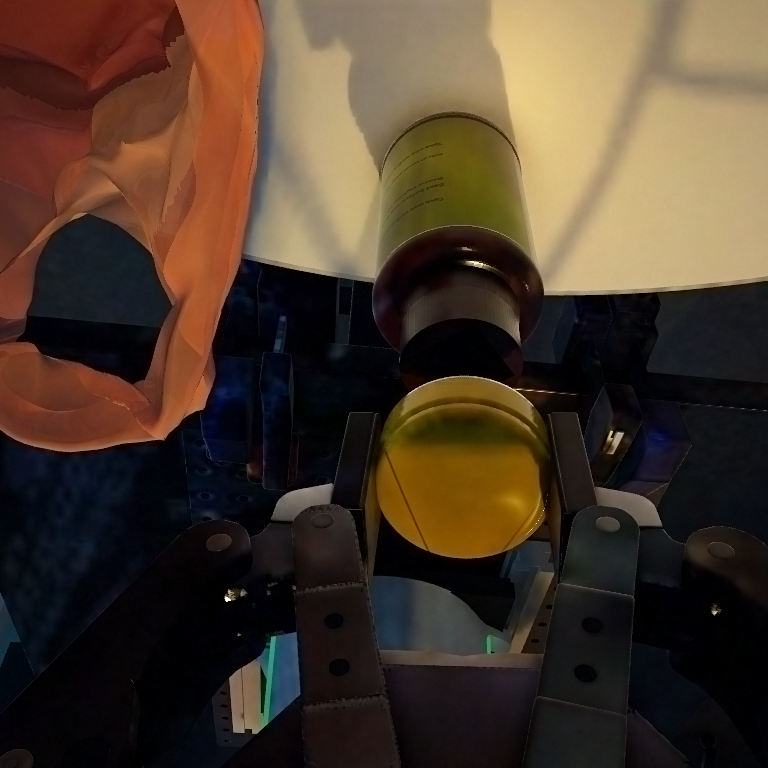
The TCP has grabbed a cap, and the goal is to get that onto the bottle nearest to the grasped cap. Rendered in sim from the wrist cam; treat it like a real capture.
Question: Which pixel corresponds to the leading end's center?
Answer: (464, 451)

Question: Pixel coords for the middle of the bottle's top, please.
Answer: (460, 366)

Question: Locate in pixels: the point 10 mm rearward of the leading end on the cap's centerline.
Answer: (463, 474)

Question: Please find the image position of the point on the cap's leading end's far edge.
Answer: (467, 519)

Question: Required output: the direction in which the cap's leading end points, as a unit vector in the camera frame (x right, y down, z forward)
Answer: [0.10, -0.46, 0.88]

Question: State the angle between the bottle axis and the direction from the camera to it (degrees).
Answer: 42

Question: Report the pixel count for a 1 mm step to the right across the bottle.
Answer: 3.8

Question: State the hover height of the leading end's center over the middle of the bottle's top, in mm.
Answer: 31

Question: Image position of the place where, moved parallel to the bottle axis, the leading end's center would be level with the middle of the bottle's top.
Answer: (459, 364)

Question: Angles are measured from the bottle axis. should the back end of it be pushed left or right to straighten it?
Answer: right

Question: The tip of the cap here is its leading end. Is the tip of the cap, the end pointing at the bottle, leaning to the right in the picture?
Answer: Yes

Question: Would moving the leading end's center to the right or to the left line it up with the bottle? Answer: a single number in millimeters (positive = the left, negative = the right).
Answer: 0

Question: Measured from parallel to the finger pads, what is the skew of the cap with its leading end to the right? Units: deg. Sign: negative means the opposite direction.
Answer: +1

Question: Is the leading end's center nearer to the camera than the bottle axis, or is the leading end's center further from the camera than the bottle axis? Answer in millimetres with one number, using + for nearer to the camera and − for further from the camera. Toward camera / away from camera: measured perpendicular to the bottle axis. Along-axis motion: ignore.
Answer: +1

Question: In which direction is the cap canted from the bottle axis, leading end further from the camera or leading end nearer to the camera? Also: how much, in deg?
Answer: 16 degrees further

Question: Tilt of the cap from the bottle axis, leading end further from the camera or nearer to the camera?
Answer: further
